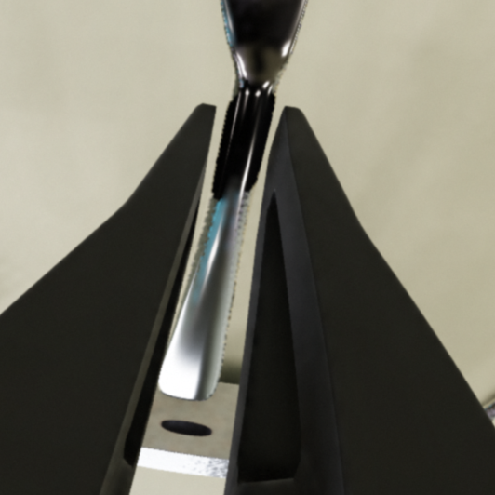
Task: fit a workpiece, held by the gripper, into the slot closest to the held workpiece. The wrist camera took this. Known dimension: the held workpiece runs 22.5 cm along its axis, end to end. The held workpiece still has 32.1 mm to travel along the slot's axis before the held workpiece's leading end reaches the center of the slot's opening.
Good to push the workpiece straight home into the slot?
Not yet. Shift the workpiece 4 mm right and 3 mm away from the camera. Then guide it straight in.

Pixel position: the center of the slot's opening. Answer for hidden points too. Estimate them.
[186, 428]

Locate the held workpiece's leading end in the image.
[183, 397]

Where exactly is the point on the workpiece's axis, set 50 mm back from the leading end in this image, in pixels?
[204, 310]

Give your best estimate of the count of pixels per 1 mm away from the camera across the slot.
2.3

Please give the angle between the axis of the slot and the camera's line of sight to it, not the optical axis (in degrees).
23°

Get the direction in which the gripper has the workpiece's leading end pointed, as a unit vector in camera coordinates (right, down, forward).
[-0.11, 0.78, 0.62]

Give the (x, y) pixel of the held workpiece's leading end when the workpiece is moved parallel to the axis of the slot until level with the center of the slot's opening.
[174, 432]

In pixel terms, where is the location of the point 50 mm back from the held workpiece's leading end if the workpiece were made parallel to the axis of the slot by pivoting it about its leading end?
[204, 312]
